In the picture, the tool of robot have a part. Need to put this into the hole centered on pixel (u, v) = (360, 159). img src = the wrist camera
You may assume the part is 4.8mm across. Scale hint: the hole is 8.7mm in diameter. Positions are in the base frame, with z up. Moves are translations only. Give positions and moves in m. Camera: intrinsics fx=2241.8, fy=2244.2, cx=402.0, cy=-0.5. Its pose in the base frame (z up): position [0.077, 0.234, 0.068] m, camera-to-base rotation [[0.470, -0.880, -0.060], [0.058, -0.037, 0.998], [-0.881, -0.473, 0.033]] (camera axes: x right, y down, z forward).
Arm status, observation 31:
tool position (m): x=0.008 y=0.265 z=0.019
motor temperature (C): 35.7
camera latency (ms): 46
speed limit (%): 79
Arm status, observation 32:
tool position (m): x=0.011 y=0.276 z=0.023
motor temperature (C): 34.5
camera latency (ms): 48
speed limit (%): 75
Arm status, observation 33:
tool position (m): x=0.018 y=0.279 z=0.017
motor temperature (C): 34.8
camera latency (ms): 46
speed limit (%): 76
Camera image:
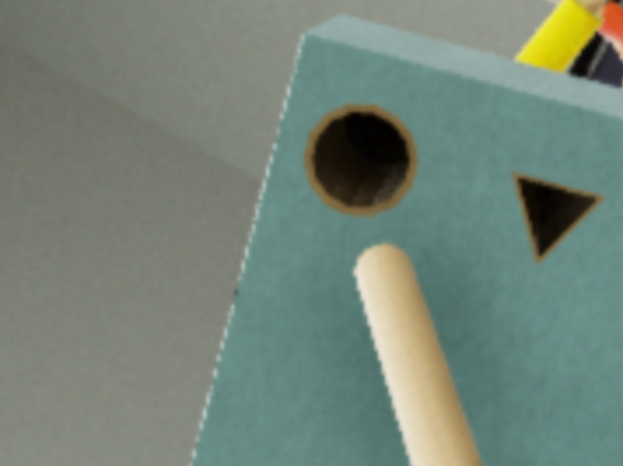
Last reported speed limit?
76%
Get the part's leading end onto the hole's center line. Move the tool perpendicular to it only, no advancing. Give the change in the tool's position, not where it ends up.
x=0.005 y=0.000 z=0.006
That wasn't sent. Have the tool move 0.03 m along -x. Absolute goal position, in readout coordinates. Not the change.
x=-0.012 y=0.279 z=0.017
